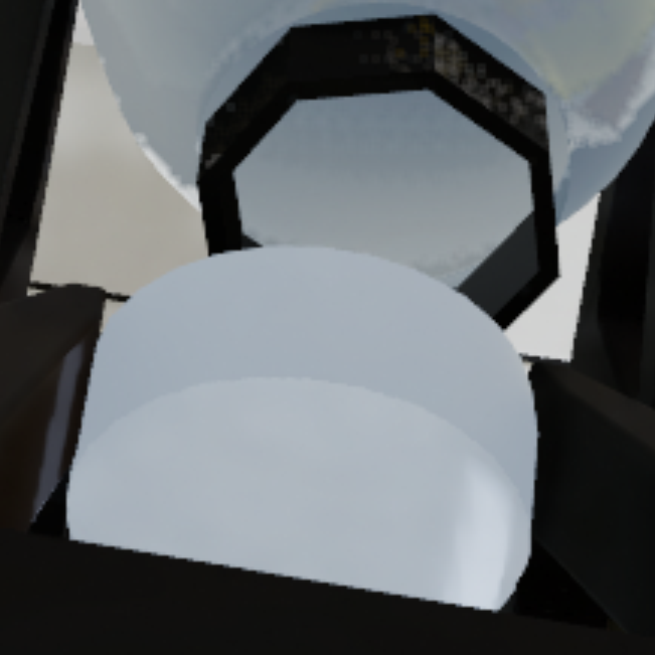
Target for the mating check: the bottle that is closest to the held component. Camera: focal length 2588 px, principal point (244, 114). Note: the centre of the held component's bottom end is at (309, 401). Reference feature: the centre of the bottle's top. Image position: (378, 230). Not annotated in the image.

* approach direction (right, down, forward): [0.08, -0.49, 0.87]
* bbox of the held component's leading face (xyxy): [87, 244, 534, 540]
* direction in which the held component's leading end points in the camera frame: [0.09, -0.68, 0.73]

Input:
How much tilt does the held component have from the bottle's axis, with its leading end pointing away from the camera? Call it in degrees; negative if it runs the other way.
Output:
-14

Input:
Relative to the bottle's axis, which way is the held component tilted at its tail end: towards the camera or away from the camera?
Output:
away
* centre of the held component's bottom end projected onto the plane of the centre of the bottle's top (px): (314, 348)

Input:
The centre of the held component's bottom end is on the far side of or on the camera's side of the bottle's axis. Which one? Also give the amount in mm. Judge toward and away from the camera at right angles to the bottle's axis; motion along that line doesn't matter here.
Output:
9.8 mm to the far side

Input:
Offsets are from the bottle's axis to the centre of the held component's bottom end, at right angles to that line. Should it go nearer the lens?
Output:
Yes
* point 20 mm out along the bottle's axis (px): (367, 406)
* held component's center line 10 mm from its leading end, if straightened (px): (300, 493)
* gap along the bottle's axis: 6.2 mm
